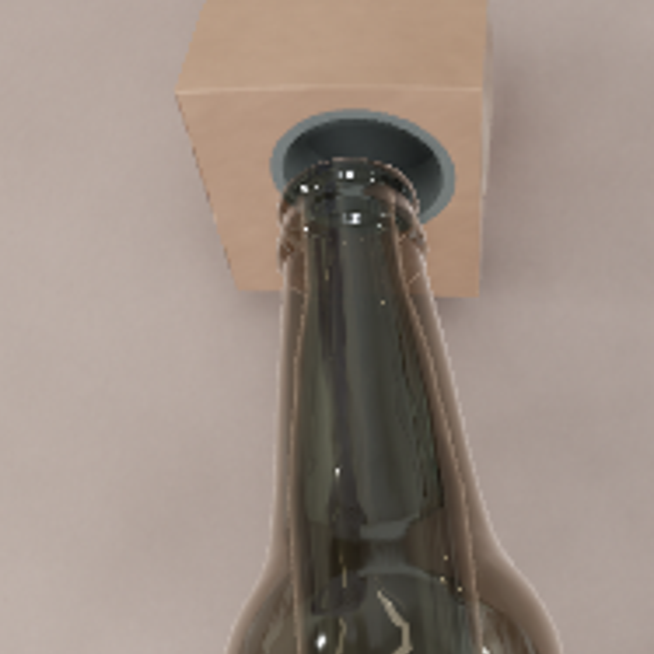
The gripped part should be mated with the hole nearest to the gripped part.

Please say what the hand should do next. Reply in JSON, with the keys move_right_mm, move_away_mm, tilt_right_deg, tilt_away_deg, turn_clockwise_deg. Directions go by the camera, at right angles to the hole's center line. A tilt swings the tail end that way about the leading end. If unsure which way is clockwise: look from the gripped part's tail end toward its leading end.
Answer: {"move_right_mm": 2.4, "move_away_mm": -2.4, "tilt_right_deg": -11, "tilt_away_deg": -2, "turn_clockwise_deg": 0}

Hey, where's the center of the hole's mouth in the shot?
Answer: (362, 175)

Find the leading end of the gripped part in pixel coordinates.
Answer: (346, 198)

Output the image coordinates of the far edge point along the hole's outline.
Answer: (354, 225)

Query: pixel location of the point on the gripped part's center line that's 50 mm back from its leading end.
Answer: (369, 430)

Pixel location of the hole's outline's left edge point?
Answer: (282, 165)

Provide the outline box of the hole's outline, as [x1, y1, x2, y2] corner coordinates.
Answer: [282, 118, 443, 226]

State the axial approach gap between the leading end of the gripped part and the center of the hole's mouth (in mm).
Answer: 4.4 mm

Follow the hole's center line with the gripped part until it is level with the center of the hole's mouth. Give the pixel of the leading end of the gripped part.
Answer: (348, 182)

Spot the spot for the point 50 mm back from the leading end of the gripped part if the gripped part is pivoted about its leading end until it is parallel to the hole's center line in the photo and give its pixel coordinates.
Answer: (311, 422)

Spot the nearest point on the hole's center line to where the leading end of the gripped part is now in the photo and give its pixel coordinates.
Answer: (360, 191)
